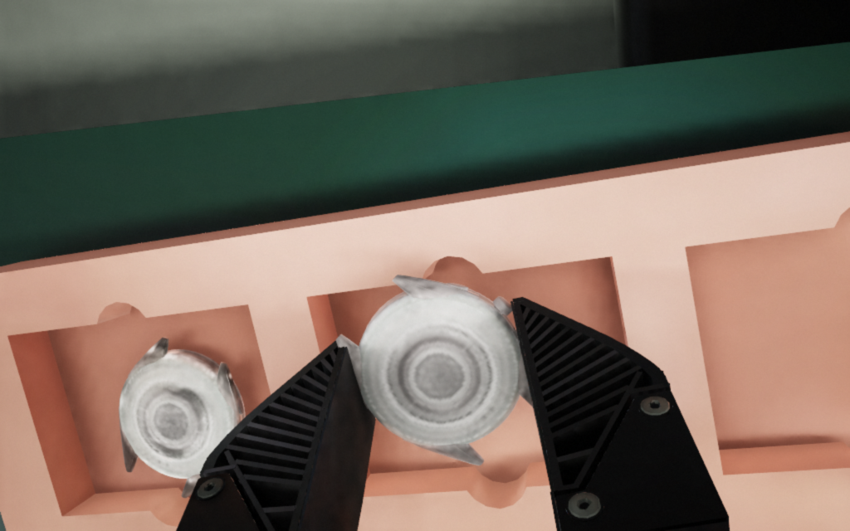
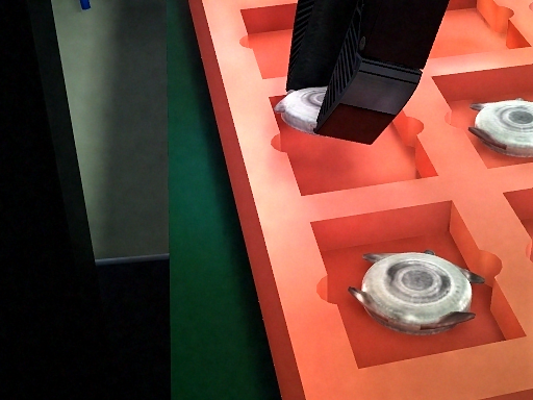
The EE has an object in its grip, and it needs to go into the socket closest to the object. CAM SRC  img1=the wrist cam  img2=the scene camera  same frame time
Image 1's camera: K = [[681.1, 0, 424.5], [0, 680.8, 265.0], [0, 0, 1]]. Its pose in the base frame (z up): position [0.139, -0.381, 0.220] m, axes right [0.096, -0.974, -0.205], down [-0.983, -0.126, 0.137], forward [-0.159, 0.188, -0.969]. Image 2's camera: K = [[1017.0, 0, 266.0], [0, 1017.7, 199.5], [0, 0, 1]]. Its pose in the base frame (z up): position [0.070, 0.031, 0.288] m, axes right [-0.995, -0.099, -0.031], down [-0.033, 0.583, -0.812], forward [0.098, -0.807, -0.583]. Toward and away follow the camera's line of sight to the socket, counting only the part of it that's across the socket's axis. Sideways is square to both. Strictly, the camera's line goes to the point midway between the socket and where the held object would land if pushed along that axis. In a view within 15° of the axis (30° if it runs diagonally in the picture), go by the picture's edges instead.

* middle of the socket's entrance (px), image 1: [473, 384]
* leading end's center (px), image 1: [440, 360]
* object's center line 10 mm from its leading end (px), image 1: [439, 375]
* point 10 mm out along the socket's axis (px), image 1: [468, 396]
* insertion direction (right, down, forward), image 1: [0.20, -0.14, 0.97]
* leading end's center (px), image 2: [327, 121]
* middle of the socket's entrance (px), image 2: [348, 135]
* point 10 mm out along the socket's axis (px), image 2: [348, 116]
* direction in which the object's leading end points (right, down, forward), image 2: [-0.06, 0.89, 0.46]
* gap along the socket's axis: 12.0 mm
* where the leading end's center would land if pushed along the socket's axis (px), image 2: [327, 144]
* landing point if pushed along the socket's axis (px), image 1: [448, 348]
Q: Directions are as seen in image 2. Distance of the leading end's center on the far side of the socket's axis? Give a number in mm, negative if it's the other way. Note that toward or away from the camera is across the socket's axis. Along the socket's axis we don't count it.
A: -7.6
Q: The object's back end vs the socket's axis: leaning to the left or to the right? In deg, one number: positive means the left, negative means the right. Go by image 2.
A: -5
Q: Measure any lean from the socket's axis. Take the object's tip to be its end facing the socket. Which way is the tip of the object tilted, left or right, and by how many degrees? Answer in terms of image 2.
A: Left, 5 degrees
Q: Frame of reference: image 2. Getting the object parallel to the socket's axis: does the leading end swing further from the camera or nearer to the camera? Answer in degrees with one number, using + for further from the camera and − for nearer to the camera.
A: 9
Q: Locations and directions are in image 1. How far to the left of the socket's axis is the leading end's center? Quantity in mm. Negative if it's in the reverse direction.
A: 10.6
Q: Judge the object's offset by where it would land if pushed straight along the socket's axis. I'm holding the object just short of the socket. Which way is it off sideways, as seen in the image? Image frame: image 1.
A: Left.
